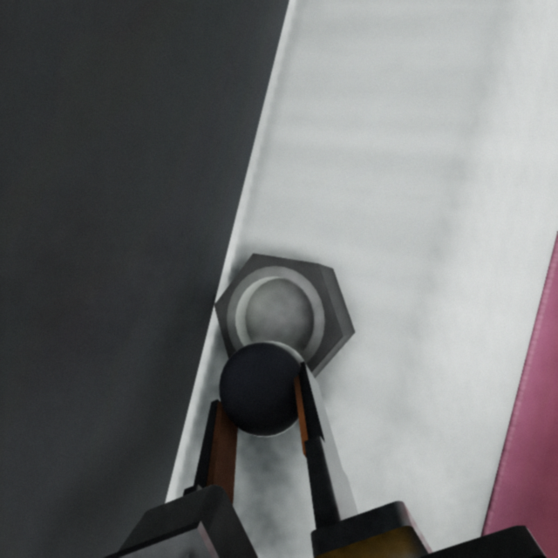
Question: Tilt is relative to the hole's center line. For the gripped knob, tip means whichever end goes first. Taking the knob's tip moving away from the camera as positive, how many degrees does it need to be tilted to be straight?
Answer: -11°
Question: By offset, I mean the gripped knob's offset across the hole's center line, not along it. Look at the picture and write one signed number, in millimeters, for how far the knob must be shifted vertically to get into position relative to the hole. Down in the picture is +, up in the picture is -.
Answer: -32.9 mm
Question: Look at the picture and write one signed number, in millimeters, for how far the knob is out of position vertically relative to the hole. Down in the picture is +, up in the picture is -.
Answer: +32.9 mm
